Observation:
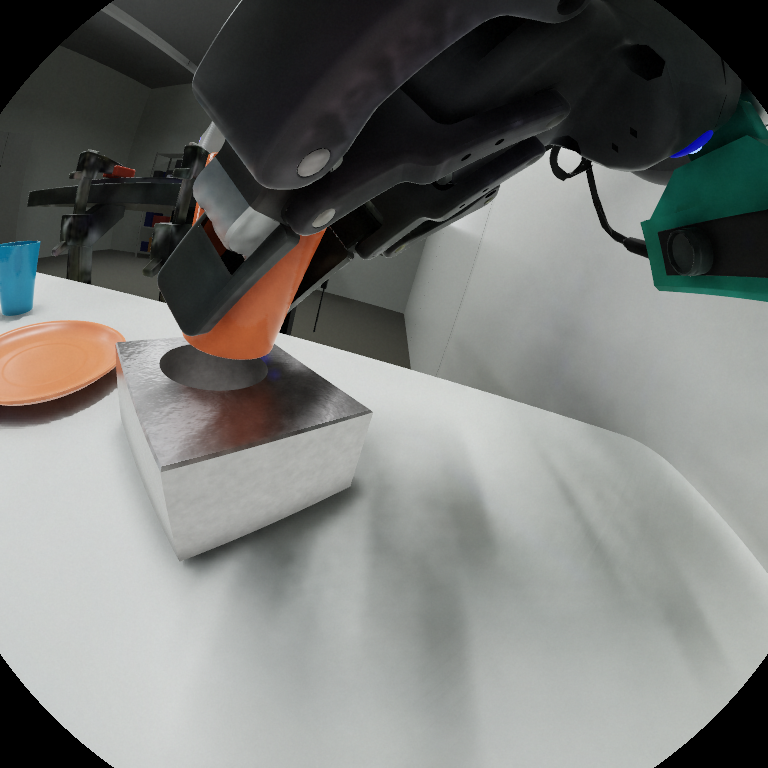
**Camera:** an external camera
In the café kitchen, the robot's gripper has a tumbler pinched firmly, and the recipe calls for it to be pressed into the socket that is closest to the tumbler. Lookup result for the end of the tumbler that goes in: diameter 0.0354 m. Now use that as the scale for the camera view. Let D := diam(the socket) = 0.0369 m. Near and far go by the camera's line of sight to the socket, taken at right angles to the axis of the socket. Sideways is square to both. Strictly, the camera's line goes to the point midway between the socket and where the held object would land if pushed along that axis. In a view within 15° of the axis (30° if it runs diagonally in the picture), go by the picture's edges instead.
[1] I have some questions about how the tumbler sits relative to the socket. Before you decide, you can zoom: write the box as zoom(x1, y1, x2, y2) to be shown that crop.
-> zoom(120, 250, 380, 510)
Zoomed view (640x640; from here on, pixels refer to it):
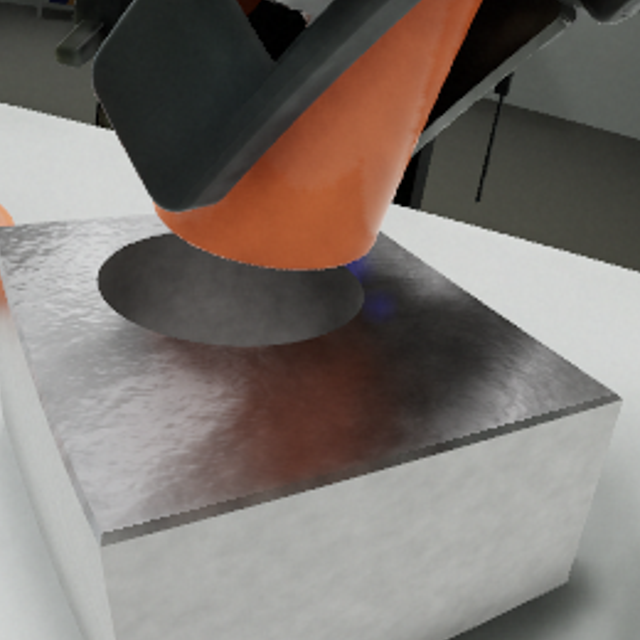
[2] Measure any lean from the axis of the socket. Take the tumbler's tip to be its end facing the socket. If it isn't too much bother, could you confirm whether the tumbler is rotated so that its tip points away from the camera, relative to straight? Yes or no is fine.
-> Yes
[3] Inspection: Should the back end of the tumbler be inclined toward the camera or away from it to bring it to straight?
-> The back end should be inclined 4° away from the camera.
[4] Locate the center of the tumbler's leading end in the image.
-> (264, 217)
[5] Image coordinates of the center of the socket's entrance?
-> (231, 279)
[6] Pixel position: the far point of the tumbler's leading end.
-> (268, 177)
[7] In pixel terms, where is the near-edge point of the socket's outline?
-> (223, 345)
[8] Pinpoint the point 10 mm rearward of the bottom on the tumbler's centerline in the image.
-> (280, 145)
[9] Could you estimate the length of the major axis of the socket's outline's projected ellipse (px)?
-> 267 px
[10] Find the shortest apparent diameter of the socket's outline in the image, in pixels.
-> 114 px
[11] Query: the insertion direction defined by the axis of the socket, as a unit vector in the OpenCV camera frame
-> [-0.28, 0.89, 0.37]
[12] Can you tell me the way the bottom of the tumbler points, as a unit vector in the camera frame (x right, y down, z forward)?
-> [-0.37, 0.85, 0.37]
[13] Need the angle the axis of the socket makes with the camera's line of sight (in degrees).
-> 66°
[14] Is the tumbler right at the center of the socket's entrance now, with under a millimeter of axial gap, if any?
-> no
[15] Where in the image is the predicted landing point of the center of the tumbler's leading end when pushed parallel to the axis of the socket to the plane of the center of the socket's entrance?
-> (257, 281)
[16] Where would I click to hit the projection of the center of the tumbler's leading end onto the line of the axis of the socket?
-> (237, 215)
